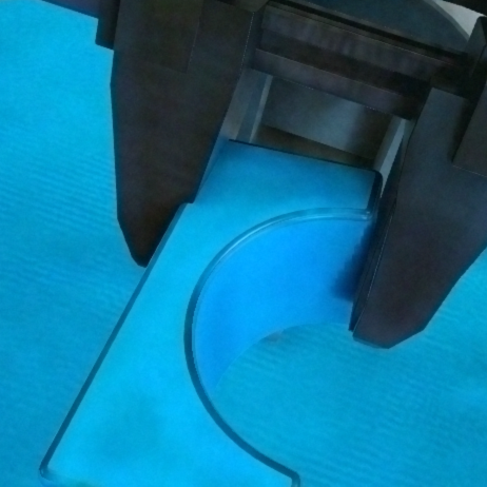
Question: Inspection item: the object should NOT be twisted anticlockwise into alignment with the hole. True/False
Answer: True
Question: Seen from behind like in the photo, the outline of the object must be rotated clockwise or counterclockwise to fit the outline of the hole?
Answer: clockwise
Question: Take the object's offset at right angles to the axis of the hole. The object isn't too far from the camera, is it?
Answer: No, it isn't.
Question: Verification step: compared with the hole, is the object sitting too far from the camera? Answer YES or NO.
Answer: NO
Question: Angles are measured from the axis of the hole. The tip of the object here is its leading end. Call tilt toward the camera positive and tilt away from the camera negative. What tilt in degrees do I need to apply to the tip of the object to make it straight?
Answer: -7°
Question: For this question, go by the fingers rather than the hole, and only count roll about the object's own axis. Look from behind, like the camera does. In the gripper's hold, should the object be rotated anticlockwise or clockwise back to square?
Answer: It should be rotated clockwise by 9 degrees.
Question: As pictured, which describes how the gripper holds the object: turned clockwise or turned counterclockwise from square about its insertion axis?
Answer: It's held turned counterclockwise from square.
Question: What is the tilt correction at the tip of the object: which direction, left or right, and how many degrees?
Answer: Left, 3°
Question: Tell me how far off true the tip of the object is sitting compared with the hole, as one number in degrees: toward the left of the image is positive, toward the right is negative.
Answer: -3°
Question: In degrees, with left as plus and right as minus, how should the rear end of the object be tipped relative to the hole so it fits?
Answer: -3°
